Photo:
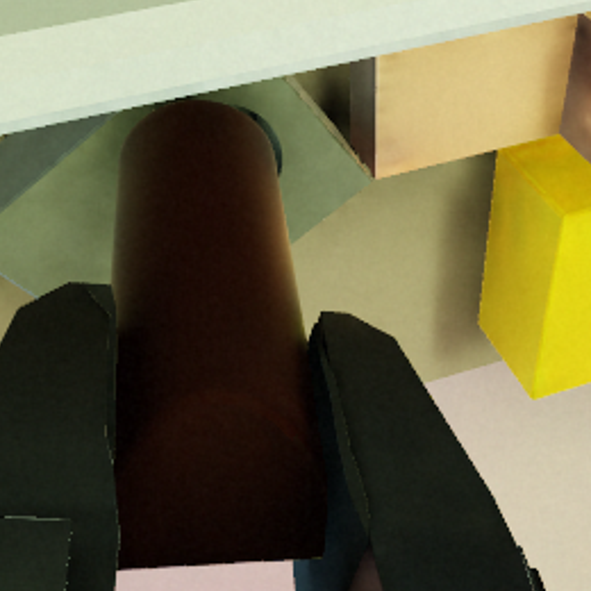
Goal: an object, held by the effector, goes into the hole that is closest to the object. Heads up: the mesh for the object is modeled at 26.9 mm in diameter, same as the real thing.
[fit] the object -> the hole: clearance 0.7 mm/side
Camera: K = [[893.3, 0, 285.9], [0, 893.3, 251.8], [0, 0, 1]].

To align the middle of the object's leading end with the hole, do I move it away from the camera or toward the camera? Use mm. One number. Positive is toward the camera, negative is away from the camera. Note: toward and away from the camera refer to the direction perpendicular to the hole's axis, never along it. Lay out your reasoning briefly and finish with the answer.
Leading end at (197, 166), hole at (208, 172)
Gap along the axis ≈ 6.0 mm
Pushed straight in, it lands at (189, 147)
Its miss has a component of 30.1 px toward the camera
Scale that way ≈ 4.58 px/mm
Offset = 30.1 / 4.58 = 6.6 mm
Final answer: -6.6
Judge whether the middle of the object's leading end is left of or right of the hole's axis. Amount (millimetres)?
1.4 mm left
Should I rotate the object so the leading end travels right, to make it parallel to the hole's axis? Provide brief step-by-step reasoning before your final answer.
Leading end at (197, 166)
50 mm back along its center line: (208, 382)
If it were straight, that would be at (286, 369)
The difference has a component of 76.0 px left
At about 7.68 px/mm, that's 76.0 / 7.68 = 9.9 mm
Its rear end leans asin(9.9 / 50) = 11° that way, so its leading end points right
Final answer: no
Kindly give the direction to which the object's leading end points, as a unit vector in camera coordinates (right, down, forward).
[-0.11, -0.64, 0.76]
